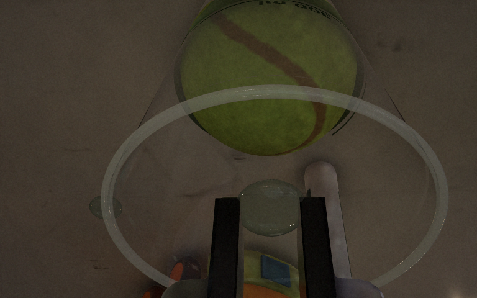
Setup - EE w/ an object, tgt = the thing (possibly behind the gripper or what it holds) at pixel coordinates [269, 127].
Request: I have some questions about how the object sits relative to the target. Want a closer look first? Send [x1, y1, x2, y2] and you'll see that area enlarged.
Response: [190, 50, 370, 230]
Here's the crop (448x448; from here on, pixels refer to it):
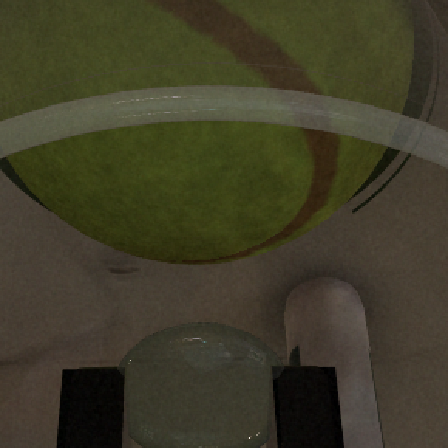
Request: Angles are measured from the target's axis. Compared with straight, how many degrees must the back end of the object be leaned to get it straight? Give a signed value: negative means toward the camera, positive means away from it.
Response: +6°
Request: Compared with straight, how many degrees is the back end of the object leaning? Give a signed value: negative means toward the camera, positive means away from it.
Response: -6°
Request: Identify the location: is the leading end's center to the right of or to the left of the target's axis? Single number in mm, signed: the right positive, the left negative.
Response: 0
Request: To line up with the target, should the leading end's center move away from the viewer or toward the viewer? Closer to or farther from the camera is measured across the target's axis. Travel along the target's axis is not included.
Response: Toward
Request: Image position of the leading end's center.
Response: [200, 377]
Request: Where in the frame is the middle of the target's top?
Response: [197, 193]
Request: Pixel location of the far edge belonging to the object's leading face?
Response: [202, 436]
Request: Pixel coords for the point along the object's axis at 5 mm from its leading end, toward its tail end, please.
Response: [201, 407]
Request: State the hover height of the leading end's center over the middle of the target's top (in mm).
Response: 30
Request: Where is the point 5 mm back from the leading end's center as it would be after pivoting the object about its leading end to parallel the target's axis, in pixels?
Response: [201, 410]
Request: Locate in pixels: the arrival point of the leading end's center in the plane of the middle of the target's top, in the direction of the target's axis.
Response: [195, 202]
